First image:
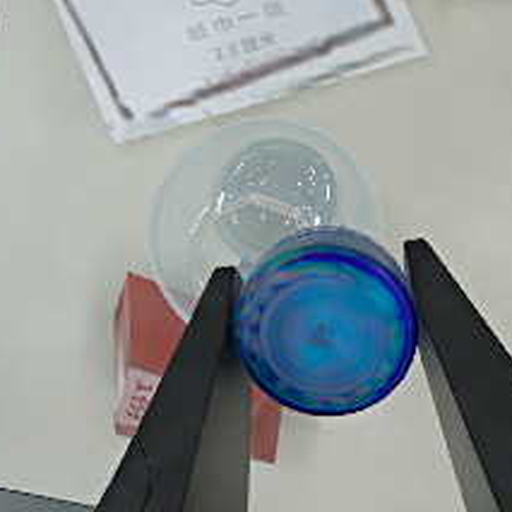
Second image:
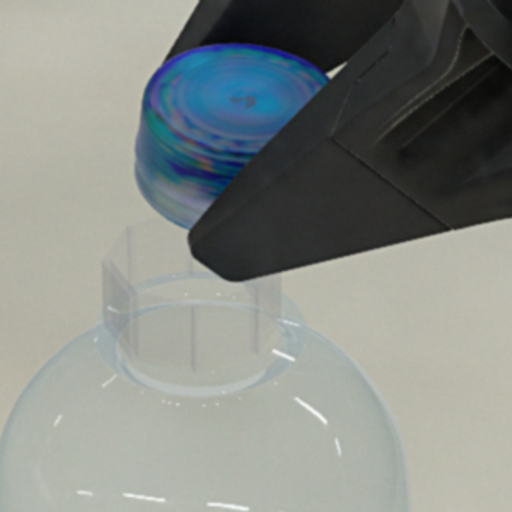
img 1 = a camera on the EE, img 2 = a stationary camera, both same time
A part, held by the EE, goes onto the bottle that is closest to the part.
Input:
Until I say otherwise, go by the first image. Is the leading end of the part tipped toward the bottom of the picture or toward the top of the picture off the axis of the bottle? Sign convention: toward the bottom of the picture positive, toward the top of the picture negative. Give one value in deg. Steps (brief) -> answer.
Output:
Leading end at [326, 304]
10 mm back along its center line: [324, 324]
If it were straight, that would be at [329, 320]
The difference has a component of 4.5 px toward the bottom of the picture
At about 5.39 px/mm, that's 4.5 / 5.39 = 0.8 mm
Its tail end leans asin(0.8 / 10) = 5° that way, so its leading end points toward the top of the picture
Answer: -5
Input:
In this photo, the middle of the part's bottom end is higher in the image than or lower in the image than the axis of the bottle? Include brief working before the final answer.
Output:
Leading end at [326, 304], bottle at [253, 262]
Gap along the axis ≈ 5.0 mm
Pushed straight on, it lands at [324, 297]
Its miss has a component of 34.5 px toward the bottom of the picture
Scale that way ≈ 4.73 px/mm
Offset = 34.5 / 4.73 = 7.3 mm
Answer: Lower
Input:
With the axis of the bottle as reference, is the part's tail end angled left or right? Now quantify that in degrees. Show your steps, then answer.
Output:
Leading end at [326, 304]
10 mm back along its center line: [324, 324]
If it were straight, that would be at [329, 320]
The difference has a component of 5.2 px left
At about 5.62 px/mm, that's 5.2 / 5.62 = 0.9 mm
Its tail end leans asin(0.9 / 10) = 5° that way, so its leading end points right
Answer: Left, 5°
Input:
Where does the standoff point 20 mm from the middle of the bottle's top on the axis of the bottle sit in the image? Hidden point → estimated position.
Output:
[244, 287]
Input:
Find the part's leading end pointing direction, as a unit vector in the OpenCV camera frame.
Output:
[0.12, -0.25, 0.96]
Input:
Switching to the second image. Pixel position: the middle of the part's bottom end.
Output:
[236, 178]
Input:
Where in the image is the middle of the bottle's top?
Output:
[191, 257]
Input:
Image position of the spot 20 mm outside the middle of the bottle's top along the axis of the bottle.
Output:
[190, 147]
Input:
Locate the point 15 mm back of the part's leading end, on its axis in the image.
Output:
[245, 101]
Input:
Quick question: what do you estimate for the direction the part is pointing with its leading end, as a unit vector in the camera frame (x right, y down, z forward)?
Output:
[-0.06, 0.77, 0.64]
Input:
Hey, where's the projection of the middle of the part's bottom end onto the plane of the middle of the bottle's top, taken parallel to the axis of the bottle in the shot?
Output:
[236, 205]
